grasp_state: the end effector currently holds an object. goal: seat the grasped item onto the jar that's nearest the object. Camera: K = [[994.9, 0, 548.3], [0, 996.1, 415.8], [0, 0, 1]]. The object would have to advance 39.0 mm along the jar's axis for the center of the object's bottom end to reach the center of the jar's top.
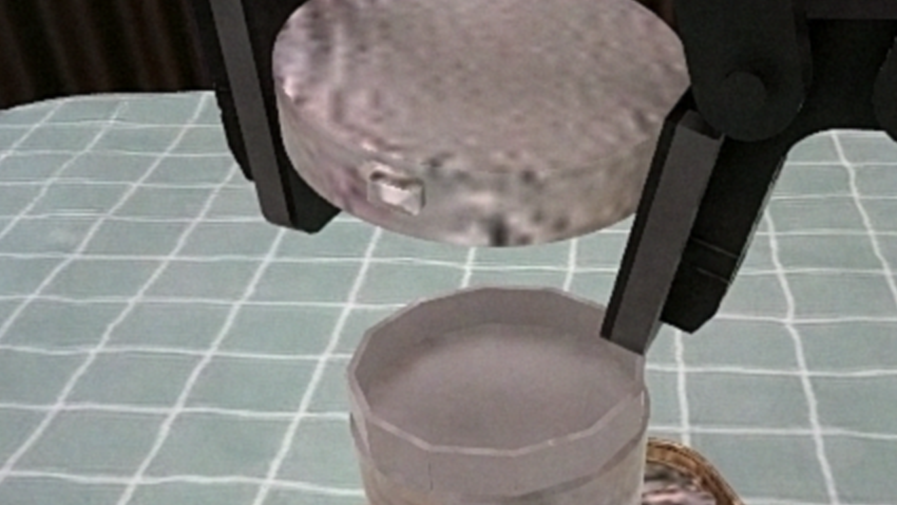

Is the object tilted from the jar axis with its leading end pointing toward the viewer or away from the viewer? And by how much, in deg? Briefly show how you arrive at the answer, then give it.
If it were straight, the object would be seen about 69° from end-on
It's seen about 58° from end-on
Its top leans 69 - 58 = 11° toward the viewer, so its leading end points away from the viewer
=> Away, 11 deg

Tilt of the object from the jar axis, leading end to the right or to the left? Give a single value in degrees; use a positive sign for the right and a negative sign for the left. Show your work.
Leading end at (484, 124)
10 mm back along its center line: (486, 56)
If it were straight, that would be at (480, 50)
The difference has a component of 6.0 px to the right
At about 7.63 px/mm, that's 6.0 / 7.63 = 0.8 mm
Its top leans asin(0.8 / 10) = 5° that way, so its leading end points to the left
=> -5

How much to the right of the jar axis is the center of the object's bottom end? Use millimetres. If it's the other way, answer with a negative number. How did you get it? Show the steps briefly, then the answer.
Leading end at (484, 124), jar at (497, 359)
Gap along the axis ≈ 39.0 mm
Pushed straight on, it lands at (498, 357)
Its miss has a component of 1.2 px to the right
Scale that way ≈ 6.19 px/mm
Offset = 1.2 / 6.19 = 0.2 mm
=> 0.2

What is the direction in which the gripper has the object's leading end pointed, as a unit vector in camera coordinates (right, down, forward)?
[-0.07, 0.67, 0.74]

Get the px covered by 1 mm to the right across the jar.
6.2

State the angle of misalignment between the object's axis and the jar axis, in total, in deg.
11 deg
